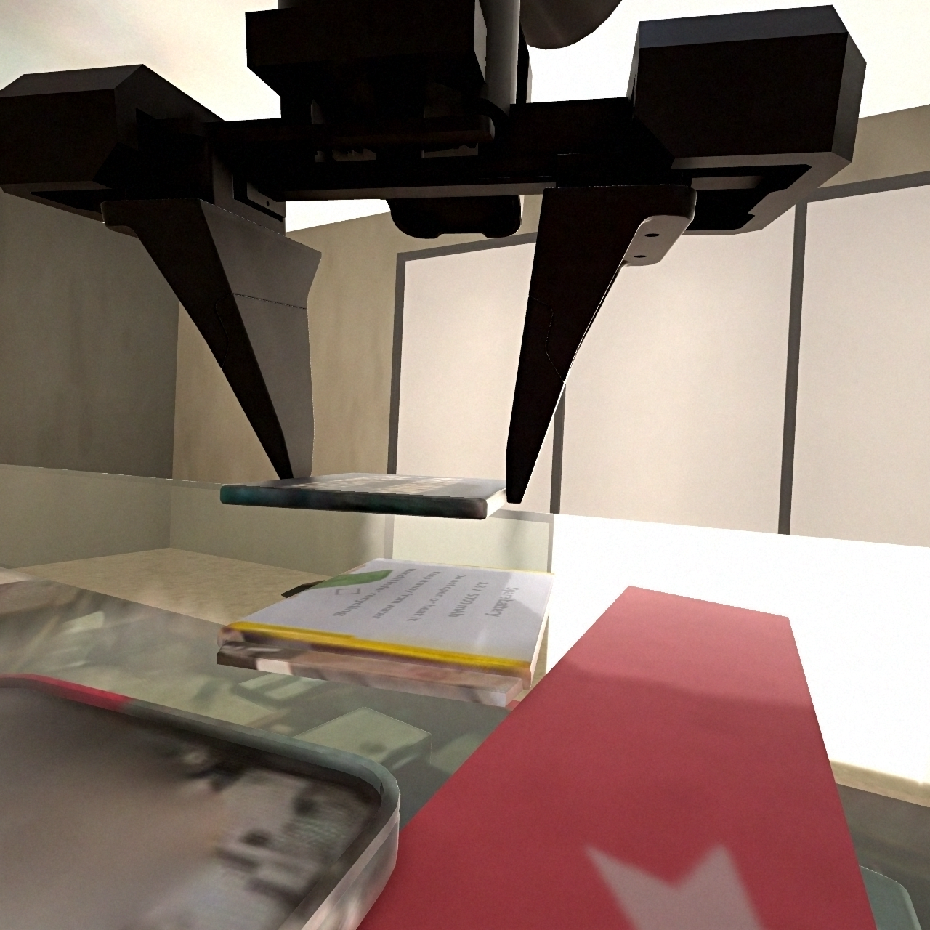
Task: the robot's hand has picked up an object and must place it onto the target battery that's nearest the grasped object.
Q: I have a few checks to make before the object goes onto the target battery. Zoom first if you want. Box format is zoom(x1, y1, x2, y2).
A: zoom(120, 360, 690, 930)
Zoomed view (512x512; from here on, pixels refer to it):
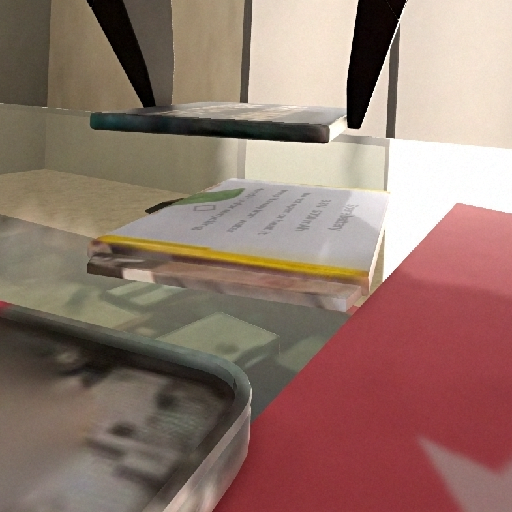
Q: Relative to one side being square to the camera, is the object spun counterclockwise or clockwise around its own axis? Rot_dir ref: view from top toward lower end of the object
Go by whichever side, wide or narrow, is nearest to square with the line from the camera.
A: clockwise
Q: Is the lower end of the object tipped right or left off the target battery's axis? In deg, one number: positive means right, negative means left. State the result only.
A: 1
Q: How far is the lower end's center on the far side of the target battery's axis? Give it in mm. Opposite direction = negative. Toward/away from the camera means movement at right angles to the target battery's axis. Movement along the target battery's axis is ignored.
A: 14
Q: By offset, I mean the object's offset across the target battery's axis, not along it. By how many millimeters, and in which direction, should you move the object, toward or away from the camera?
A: 14 mm toward the camera
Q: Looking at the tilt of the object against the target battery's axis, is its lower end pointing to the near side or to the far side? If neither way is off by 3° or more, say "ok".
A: ok
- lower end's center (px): (251, 123)
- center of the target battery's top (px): (277, 209)
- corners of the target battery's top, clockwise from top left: (85, 240), (229, 176), (393, 190), (373, 277)
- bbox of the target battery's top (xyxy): [85, 176, 393, 277]
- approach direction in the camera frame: [-0.05, 1.00, 0.01]
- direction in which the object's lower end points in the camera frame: [-0.04, 1.00, 0.03]
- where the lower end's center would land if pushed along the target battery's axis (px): (248, 197)
